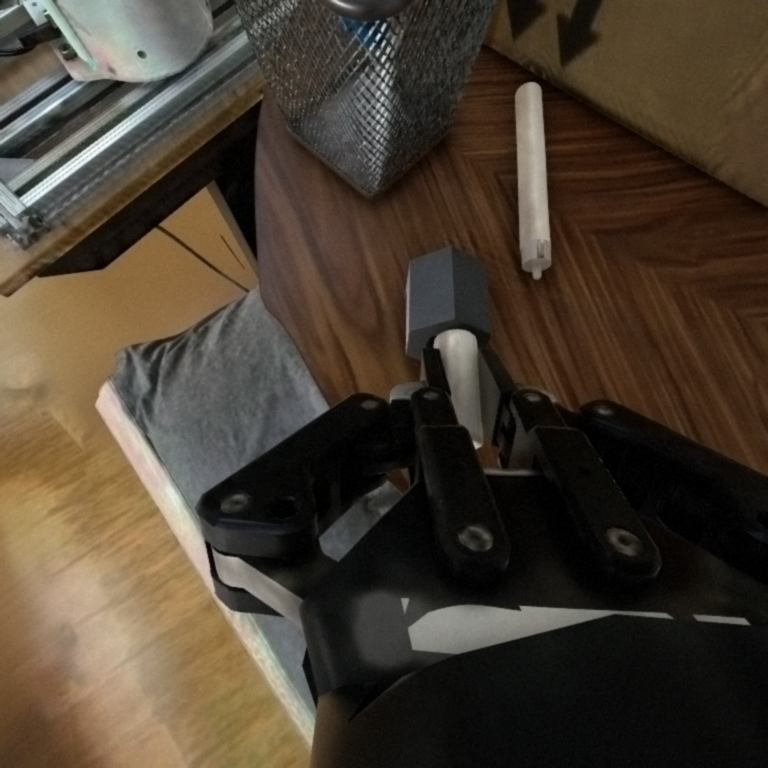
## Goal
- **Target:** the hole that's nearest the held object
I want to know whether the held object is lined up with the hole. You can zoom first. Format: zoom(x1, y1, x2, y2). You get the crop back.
zoom(370, 250, 550, 430)
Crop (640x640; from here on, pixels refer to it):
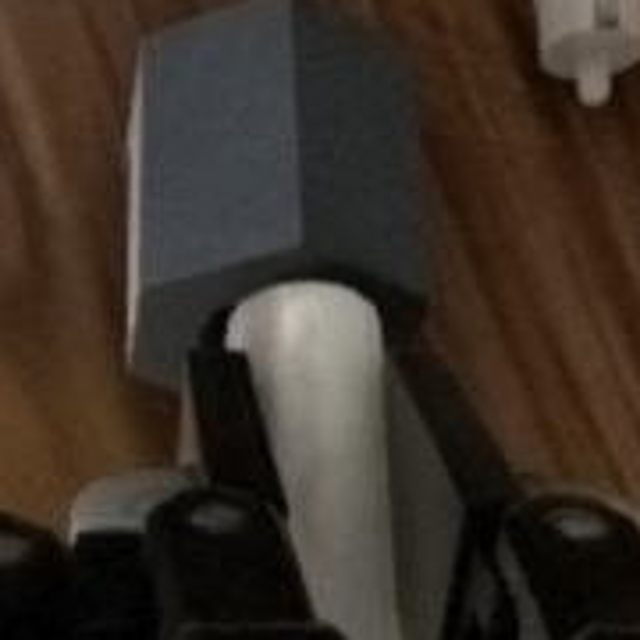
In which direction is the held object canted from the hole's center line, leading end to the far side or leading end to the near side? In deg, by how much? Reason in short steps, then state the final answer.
If it were straight, the held object would be seen about 57° from end-on
It's seen about 61° from end-on
Its tail end leans 61 - 57 = 4° to the far side, so its leading end points to the near side
Answer: Near side, 4°
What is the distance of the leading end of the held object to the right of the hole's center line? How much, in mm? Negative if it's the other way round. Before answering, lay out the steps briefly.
Leading end at [299, 314], hole at [274, 340]
Gap along the axis ≈ 2.2 mm
Pushed straight in, it lands at [299, 299]
Its miss has a component of 26.6 px right
Scale that way ≈ 8.41 px/mm
Offset = 26.6 / 8.41 = 3.2 mm
Answer: 3.2
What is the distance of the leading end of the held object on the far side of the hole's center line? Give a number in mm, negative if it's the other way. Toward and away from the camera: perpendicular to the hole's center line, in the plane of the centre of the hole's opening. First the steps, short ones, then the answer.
Leading end at [299, 314], hole at [274, 340]
Gap along the axis ≈ 2.2 mm
Pushed straight in, it lands at [299, 299]
Its miss has a component of 39.2 px to the near side
Scale that way ≈ 4.54 px/mm
Offset = 39.2 / 4.54 = 8.6 mm
Answer: -8.6
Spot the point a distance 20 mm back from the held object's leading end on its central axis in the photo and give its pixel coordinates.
[307, 471]
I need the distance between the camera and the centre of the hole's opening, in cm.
18.6 cm
